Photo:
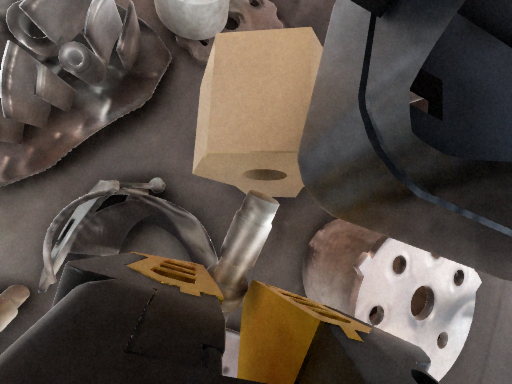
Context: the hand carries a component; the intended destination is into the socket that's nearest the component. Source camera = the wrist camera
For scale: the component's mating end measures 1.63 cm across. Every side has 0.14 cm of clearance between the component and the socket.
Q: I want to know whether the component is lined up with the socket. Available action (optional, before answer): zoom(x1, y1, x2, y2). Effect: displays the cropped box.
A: zoom(170, 140, 370, 340)
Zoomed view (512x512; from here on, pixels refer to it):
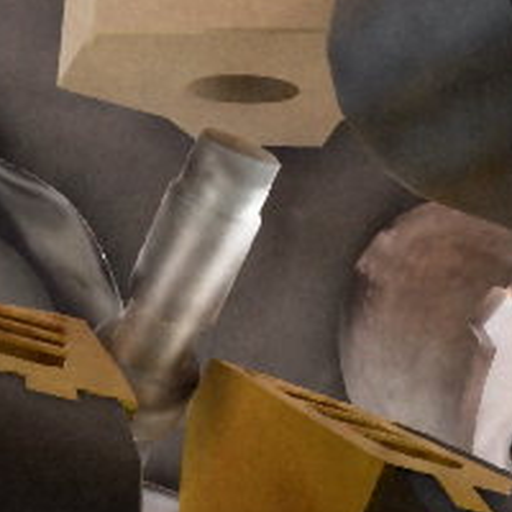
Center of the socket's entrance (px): [242, 90]
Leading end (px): [241, 144]
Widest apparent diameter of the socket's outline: 115 px
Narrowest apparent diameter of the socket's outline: 29 px
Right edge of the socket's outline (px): [300, 92]
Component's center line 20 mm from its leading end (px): [192, 253]
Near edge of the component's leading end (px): [235, 150]
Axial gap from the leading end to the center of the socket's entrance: 9.4 mm
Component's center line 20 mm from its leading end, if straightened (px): [236, 273]
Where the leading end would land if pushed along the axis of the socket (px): [243, 87]
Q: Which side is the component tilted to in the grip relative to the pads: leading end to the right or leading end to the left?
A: Right
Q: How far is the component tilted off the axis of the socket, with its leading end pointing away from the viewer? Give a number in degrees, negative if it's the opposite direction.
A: -19
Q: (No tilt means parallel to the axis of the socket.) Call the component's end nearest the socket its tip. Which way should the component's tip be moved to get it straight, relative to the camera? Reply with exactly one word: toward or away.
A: away
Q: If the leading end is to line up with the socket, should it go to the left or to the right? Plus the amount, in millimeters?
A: 0.2 mm left
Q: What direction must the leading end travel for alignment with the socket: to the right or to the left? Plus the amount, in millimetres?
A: 0.2 mm left
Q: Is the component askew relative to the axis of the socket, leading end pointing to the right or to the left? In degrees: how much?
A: 22° right
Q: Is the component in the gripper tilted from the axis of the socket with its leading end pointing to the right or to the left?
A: Right
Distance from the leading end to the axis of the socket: 1.8 mm
